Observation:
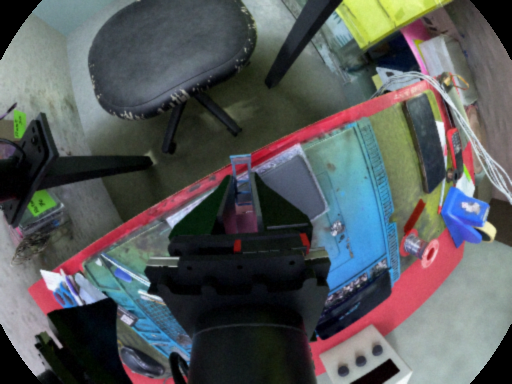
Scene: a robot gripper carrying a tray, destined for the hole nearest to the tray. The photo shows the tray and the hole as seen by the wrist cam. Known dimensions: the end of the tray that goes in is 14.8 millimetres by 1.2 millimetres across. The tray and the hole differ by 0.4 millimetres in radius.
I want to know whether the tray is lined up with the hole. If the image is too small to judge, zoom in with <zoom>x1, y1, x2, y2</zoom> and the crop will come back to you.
<zoom>190, 120, 290, 220</zoom>
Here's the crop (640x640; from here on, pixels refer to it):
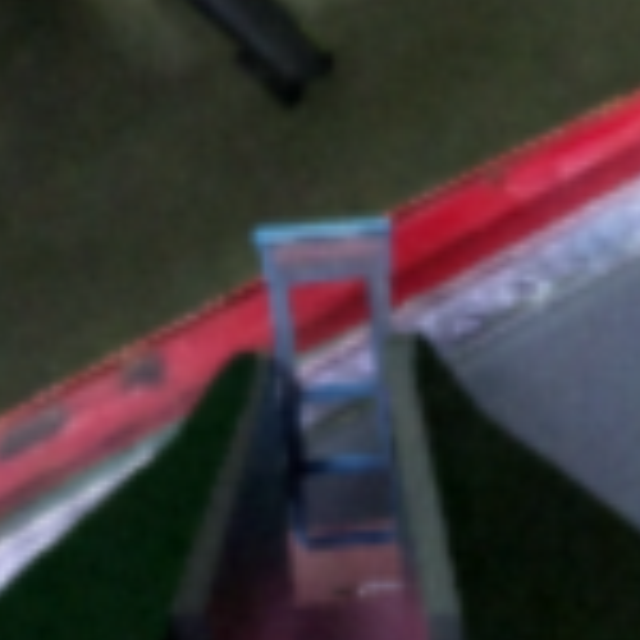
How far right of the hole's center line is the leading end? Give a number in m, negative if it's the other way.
-0.006
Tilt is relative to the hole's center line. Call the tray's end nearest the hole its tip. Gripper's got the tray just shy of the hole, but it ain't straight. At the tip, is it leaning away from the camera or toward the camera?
Away
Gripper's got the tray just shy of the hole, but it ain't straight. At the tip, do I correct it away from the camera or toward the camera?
Toward
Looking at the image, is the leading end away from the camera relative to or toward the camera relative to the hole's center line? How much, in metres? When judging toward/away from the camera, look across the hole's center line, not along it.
Can't tell exactly from this view: somewhere between 0.001 m away and 0.014 m away. A closer look or another angle would help.
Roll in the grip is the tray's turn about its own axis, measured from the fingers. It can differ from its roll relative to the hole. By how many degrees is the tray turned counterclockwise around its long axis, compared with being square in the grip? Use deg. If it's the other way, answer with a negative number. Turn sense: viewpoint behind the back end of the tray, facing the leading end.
-1
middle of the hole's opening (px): (400, 584)
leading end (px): (352, 545)
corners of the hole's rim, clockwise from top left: (340, 589), (459, 576), (461, 580), (341, 593)
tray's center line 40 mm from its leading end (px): (324, 241)
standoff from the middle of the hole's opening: 0.005 m
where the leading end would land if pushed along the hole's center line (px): (355, 582)
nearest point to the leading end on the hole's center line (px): (397, 547)
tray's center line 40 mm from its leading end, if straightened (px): (325, 237)
